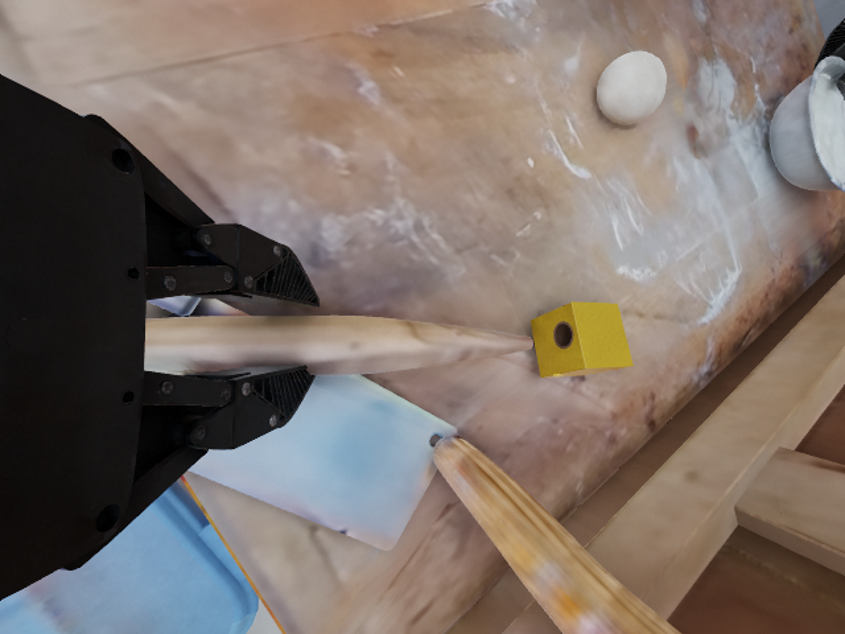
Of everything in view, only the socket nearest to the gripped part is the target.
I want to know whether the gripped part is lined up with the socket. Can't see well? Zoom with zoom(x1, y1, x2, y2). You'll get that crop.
zoom(440, 270, 600, 430)
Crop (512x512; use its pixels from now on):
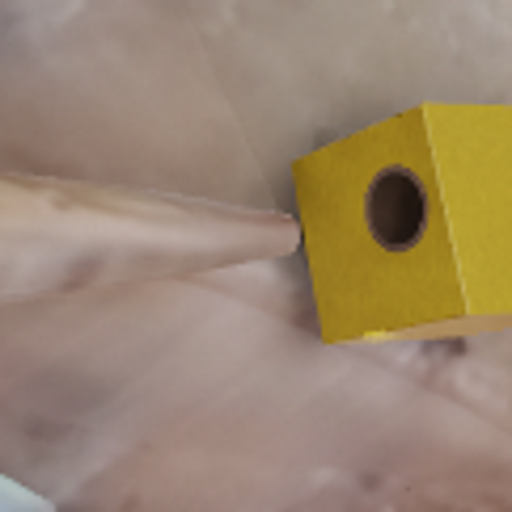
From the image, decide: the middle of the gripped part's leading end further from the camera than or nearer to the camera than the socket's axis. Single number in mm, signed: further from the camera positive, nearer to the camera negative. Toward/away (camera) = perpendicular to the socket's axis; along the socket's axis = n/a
2.0
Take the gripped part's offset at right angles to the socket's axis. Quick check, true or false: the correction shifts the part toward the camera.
True
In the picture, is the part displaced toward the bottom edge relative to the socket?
Yes
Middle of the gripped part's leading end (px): [293, 234]
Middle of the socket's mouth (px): [395, 208]
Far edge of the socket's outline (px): [369, 209]
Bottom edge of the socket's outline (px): [397, 244]
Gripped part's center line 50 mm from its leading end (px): [87, 236]
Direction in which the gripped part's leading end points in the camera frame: [0.93, 0.02, 0.37]
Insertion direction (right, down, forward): [0.93, 0.01, 0.37]
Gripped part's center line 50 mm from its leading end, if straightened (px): [86, 237]
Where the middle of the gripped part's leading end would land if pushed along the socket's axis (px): [390, 232]
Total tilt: 0°
